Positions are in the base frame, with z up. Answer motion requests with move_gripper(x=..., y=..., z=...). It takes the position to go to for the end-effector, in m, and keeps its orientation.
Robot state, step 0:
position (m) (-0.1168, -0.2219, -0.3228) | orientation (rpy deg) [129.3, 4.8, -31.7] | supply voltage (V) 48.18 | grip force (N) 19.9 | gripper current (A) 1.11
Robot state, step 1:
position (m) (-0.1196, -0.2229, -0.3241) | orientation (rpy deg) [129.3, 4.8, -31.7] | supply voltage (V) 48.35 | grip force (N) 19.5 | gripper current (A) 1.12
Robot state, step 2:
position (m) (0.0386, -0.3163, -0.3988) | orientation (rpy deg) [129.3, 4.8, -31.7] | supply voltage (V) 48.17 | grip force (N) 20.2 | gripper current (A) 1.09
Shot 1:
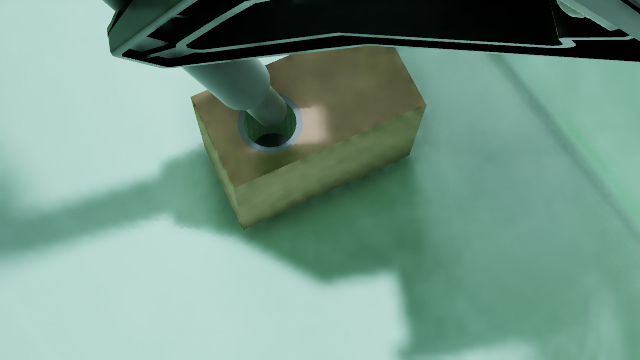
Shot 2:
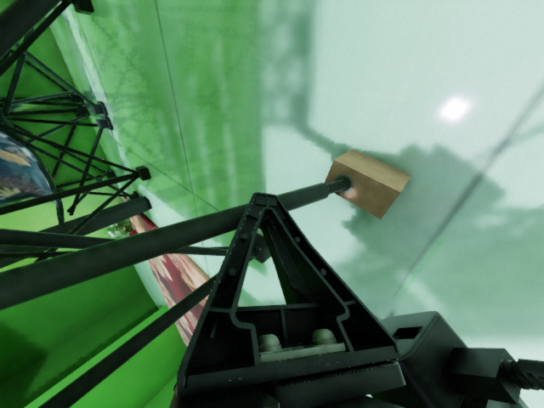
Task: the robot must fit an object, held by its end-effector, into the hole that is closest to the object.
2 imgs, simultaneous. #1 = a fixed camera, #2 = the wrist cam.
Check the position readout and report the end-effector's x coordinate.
0.0386 m
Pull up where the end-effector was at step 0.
(-0.1168, -0.2219, -0.3228)
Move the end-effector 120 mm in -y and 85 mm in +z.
move_gripper(x=0.0386, y=-0.4363, z=-0.3138)
